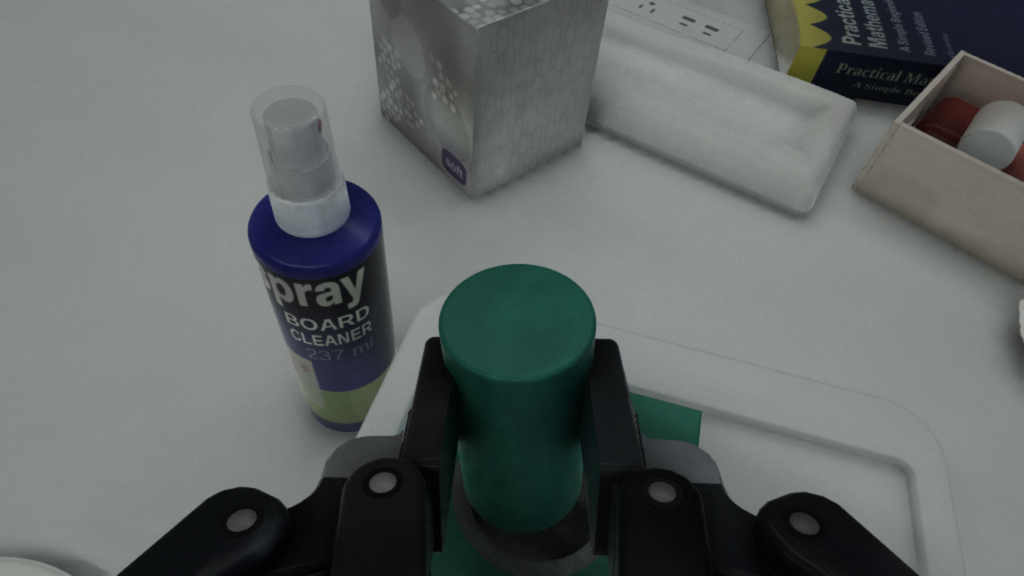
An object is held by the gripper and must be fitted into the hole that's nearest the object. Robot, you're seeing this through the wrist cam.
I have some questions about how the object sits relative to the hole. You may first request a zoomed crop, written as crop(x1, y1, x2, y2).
crop(330, 226, 680, 576)
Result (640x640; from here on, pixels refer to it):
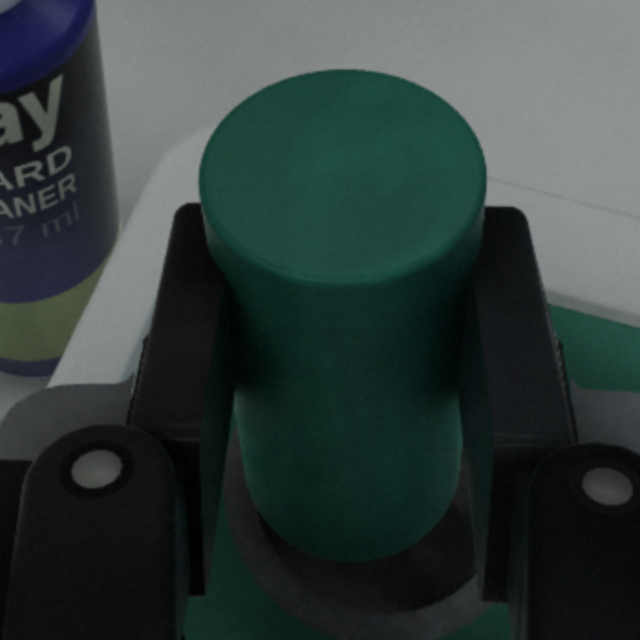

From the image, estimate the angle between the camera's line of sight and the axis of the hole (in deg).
22°

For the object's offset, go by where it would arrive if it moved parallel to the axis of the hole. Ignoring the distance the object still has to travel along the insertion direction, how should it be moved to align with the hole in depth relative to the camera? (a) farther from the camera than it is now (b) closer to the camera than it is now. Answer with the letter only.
b

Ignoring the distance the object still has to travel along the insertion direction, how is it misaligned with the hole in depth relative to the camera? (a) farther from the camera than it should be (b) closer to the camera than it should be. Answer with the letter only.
a

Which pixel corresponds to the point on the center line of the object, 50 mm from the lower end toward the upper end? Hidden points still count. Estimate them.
(345,227)

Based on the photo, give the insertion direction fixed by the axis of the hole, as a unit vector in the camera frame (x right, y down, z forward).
[-0.07, 0.61, 0.79]

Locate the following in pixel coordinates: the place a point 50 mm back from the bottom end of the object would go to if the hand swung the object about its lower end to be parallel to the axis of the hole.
(392,271)

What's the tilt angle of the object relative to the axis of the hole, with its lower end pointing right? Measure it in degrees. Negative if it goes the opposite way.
7

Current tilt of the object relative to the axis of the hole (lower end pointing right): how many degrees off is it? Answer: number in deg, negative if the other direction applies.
7

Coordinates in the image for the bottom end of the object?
(352,458)

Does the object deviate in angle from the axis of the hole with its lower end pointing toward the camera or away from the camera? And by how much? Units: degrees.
Toward, 5°

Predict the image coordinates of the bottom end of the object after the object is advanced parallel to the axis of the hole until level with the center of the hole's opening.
(351,464)

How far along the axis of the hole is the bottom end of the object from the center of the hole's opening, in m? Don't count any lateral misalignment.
0.0021 m

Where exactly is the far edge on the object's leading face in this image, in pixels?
(376,368)

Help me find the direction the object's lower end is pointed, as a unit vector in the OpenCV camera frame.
[0.03, 0.70, 0.71]
